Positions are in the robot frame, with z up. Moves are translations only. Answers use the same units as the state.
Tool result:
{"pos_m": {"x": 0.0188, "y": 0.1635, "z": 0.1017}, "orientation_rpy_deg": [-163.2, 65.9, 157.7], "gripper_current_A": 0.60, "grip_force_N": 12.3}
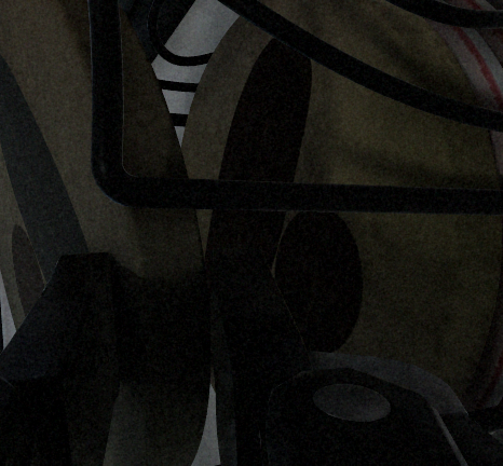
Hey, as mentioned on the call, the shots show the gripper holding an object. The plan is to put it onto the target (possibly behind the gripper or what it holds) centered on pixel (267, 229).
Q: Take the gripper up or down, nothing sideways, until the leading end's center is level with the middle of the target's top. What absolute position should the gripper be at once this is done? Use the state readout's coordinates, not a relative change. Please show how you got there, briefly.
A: Now at {"x": 0.0188, "y": 0.1635, "z": 0.1017}
Move by {"x": 0.0000, "y": 0.0000, "z": -0.0405}
x: 0.0188 + 0.0000 = 0.0188
y: 0.1635 + 0.0000 = 0.1635
z: 0.1017 - 0.0405 = 0.0612
Answer: {"x": 0.0188, "y": 0.1635, "z": 0.0612}
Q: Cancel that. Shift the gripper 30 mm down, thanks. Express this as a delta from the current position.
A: {"x": 0.0000, "y": 0.0000, "z": -0.0300}
